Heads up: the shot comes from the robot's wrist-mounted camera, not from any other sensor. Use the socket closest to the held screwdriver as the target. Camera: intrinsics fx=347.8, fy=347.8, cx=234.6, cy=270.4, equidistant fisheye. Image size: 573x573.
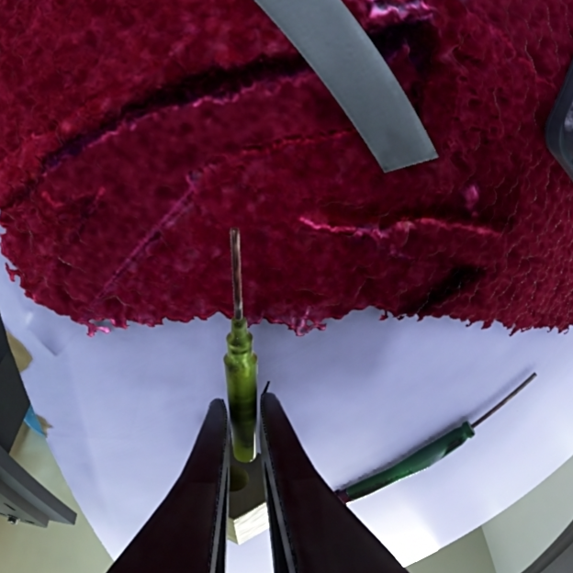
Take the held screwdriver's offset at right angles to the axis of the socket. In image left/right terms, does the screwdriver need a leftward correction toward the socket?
Yes
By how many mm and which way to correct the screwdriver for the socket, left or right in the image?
5.5 mm left
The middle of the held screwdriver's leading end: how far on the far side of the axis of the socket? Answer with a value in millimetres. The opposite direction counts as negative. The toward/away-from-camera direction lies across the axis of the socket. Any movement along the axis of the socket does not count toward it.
3.4
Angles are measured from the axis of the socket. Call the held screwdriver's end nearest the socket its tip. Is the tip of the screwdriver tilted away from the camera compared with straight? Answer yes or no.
no
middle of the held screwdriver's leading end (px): (245, 453)
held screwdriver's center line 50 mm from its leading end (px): (240, 350)
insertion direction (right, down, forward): [0.05, 0.85, 0.52]
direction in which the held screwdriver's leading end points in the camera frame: [0.05, 0.88, 0.48]
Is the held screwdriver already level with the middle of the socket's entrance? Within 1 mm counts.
no
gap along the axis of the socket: 13.3 mm
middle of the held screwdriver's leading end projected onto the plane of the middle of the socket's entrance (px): (246, 469)
